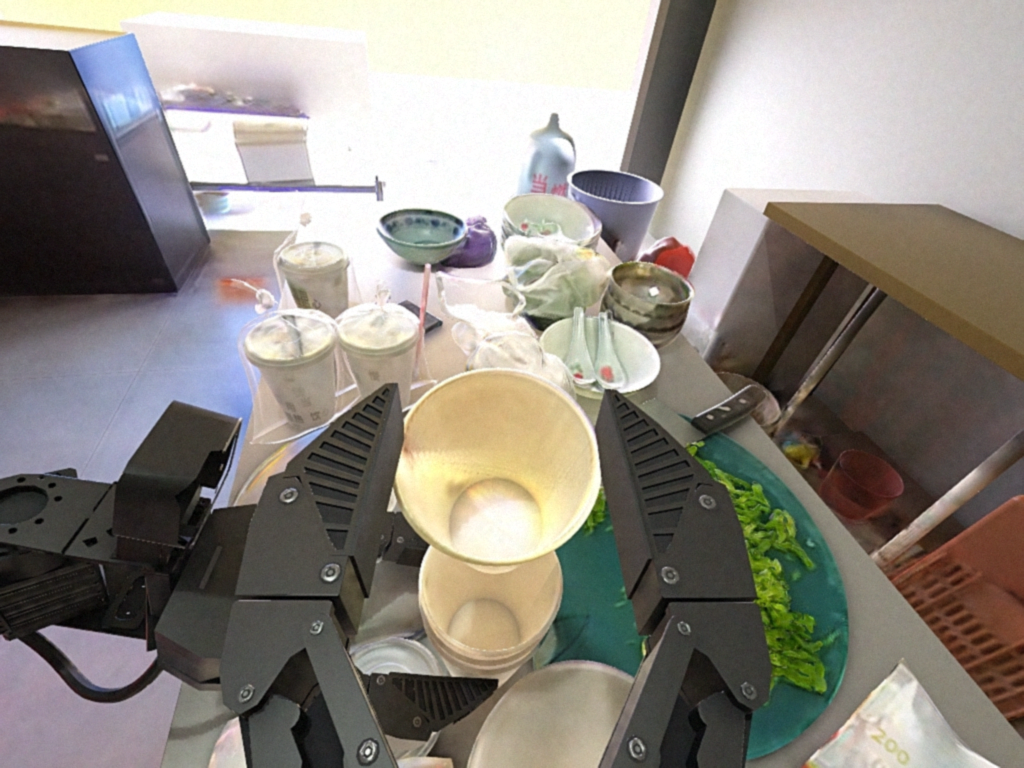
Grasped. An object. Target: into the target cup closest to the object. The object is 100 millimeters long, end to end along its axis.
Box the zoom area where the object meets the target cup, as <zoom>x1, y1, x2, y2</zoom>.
<zoom>280, 238, 810, 768</zoom>
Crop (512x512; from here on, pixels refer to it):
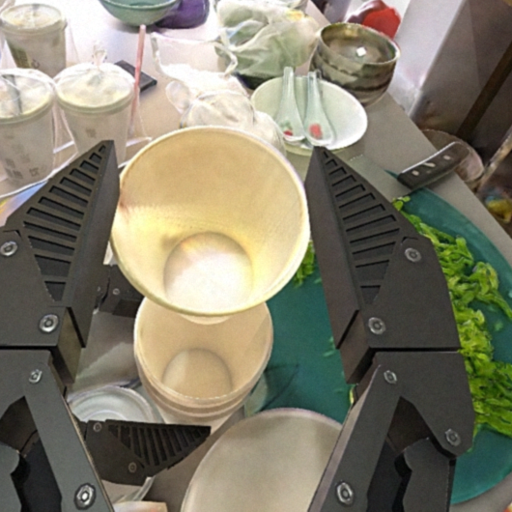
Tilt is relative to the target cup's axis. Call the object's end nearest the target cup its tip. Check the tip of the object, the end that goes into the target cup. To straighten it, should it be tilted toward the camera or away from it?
Toward the camera
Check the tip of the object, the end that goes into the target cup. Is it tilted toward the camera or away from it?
Away from it
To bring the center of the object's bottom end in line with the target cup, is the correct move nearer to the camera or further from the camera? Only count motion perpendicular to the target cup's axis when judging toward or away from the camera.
Nearer
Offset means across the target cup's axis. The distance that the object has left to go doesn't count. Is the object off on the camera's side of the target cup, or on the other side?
the other side
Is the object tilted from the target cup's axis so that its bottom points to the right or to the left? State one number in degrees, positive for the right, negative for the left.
2
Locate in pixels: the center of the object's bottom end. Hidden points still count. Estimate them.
(208, 276)
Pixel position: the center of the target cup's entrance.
(204, 325)
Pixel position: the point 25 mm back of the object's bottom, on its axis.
(208, 264)
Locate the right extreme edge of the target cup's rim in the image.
(269, 335)
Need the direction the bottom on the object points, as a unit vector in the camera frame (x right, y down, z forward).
[-0.04, 0.53, 0.85]
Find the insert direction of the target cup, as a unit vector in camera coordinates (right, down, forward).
[-0.10, 0.74, 0.67]
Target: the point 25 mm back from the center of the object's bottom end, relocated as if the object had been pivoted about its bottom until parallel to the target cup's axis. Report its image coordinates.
(211, 252)
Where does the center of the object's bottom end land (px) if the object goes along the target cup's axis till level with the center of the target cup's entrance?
(205, 291)
